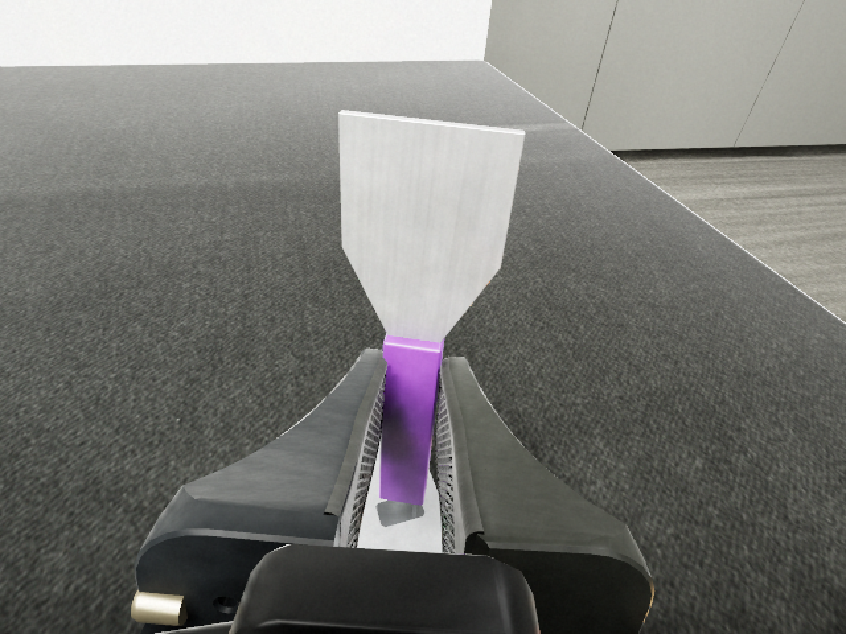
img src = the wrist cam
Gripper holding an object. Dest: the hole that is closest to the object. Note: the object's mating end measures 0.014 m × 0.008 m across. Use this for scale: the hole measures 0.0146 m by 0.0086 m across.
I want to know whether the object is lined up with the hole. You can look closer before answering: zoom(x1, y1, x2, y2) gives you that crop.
zoom(310, 340, 500, 530)
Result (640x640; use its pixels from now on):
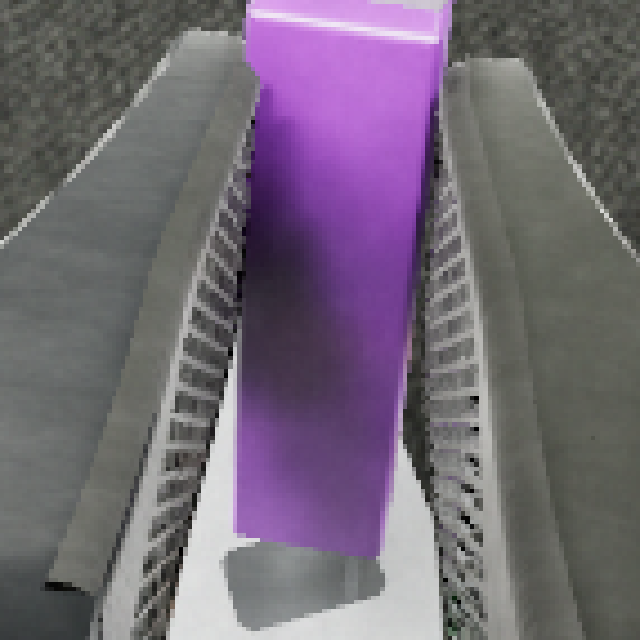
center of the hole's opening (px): [303, 572]
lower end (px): [311, 515]
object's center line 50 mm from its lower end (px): [342, 115]
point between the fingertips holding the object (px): [341, 121]
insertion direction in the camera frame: [-0.07, 0.75, 0.66]
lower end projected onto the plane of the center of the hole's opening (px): [306, 574]
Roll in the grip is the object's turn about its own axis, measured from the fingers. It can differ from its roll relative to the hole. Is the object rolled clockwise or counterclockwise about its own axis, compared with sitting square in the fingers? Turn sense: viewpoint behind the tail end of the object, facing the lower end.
clockwise
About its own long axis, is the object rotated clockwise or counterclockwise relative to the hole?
clockwise
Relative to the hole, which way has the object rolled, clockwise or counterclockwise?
clockwise
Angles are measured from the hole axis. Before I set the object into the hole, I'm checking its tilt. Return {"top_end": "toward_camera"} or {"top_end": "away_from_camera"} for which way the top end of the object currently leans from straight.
{"top_end": "away_from_camera"}
